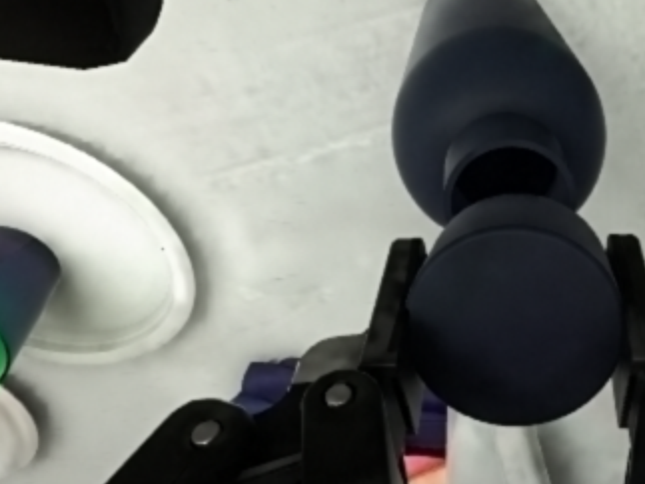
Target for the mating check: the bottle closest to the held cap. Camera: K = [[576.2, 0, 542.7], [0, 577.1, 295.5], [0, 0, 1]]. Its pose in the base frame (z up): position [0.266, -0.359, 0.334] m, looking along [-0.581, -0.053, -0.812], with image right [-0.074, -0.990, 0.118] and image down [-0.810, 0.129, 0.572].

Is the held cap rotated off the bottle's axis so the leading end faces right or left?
Right

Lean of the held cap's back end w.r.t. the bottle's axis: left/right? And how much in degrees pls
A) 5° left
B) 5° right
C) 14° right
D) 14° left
A

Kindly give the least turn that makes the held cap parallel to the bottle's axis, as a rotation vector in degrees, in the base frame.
[5, -13, 0]

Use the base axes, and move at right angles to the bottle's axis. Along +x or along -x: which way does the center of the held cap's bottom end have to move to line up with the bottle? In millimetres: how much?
5 mm +x

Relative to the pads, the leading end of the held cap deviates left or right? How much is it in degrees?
1° right

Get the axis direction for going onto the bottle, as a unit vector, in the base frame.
[0.00, 0.00, -1.00]

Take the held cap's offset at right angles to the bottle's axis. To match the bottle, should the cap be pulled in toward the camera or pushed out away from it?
Pulled in

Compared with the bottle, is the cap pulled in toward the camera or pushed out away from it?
Pushed out

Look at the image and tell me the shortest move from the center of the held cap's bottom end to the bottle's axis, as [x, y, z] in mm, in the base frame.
[5.0, -0.8, 0.0]

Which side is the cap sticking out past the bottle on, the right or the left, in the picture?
left

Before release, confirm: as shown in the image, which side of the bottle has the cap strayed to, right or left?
Left

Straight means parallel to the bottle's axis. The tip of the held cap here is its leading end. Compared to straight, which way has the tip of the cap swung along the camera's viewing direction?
Away from the camera

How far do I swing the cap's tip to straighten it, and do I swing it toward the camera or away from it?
14°, toward the camera
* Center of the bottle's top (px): (510, 204)
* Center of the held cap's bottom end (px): (519, 282)
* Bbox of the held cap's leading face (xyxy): [428, 192, 608, 361]
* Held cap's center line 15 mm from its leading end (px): (516, 307)
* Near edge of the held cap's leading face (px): (506, 192)
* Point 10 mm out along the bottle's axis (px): (513, 221)
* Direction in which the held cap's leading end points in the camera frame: [-0.01, -0.38, 0.93]
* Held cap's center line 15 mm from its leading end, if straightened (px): (525, 321)
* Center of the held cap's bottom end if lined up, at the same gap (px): (520, 263)
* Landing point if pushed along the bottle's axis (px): (509, 221)
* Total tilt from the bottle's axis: 14°
